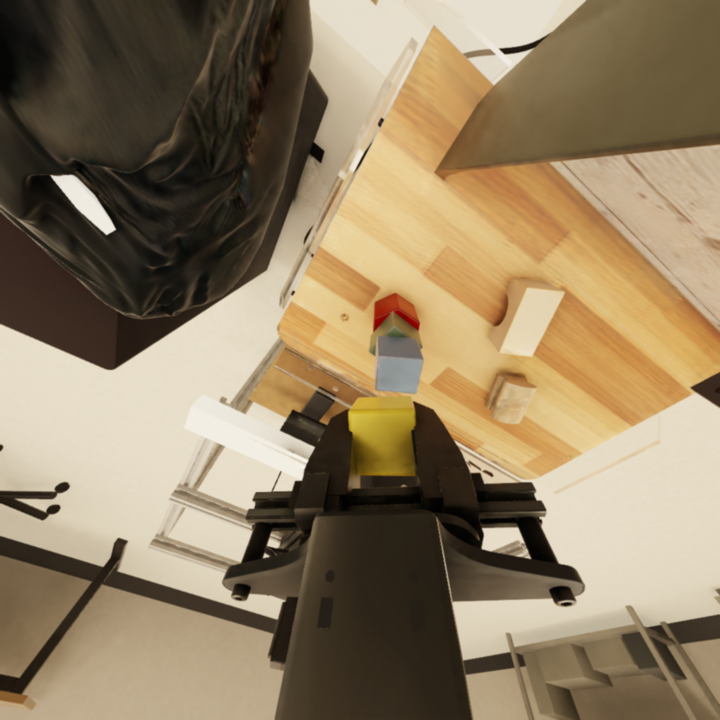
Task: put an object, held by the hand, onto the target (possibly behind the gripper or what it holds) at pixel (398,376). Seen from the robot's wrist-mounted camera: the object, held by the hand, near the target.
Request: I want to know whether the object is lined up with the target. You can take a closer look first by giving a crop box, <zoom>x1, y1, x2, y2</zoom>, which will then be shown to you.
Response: <zoom>260, 320, 450, 510</zoom>
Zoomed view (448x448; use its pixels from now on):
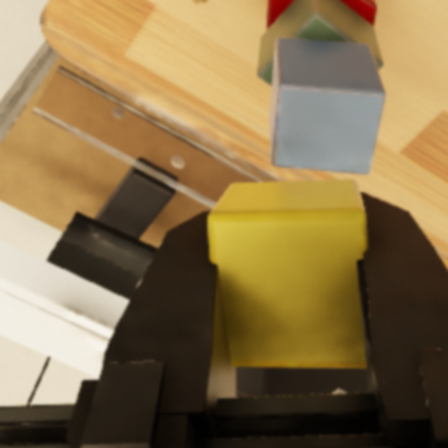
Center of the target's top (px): [326, 132]
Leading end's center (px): [296, 244]
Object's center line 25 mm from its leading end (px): [288, 283]
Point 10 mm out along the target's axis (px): [327, 154]
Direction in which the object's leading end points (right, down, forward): [0.16, -0.06, 0.99]
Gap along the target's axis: 42.1 mm
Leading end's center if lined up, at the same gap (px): [332, 241]
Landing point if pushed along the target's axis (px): [297, 135]
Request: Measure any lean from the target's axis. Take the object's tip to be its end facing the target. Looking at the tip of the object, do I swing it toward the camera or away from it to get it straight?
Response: Toward
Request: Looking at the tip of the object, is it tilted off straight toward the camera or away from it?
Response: Away
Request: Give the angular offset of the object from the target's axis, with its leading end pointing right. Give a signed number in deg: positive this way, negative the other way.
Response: 2
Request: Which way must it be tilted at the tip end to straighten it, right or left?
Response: left
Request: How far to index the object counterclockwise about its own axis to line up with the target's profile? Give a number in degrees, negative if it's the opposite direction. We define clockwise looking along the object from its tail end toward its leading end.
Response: -10
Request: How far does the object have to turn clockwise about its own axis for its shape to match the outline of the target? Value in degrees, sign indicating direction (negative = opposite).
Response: 10
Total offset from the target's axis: 8.1 mm
